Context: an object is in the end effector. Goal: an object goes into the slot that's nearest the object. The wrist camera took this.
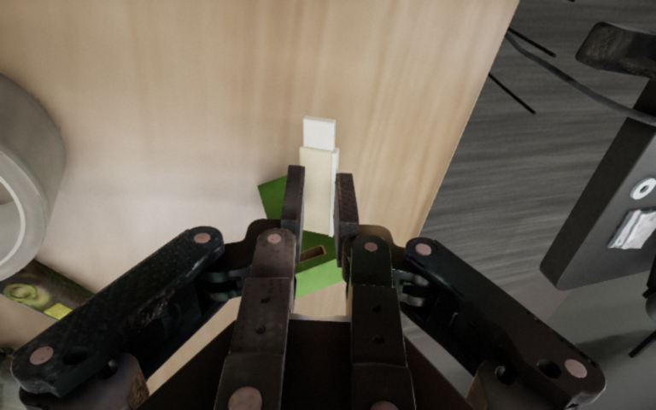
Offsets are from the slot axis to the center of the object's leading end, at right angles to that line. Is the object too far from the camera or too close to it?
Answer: Too close to the camera, by 4.0 mm.
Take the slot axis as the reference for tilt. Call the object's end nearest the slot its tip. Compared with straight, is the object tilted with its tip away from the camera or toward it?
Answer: It's tilted with its tip toward the camera.
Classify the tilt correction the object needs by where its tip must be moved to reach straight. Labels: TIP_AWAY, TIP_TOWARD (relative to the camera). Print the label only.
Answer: TIP_AWAY
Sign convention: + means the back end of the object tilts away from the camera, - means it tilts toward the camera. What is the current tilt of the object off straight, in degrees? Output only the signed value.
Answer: +2
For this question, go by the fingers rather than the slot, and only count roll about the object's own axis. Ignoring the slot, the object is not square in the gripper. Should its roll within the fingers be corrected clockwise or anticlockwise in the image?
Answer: Anticlockwise
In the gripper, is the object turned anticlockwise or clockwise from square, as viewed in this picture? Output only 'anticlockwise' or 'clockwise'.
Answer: clockwise
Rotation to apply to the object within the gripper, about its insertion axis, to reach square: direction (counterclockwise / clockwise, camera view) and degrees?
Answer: counterclockwise, 15°
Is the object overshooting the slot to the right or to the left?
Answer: right
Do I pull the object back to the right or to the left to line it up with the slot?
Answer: left
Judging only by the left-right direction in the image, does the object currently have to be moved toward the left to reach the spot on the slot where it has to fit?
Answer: Yes
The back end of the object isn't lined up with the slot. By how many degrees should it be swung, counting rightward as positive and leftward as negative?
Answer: -13°
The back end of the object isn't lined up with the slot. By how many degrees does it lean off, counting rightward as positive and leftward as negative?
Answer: +13°
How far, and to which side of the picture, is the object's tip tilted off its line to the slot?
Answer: 13° to the left
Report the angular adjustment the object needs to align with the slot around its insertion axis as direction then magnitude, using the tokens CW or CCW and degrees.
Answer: CCW 32
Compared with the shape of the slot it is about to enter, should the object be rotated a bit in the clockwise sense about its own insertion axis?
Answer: No
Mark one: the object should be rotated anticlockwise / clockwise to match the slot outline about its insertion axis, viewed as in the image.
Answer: anticlockwise
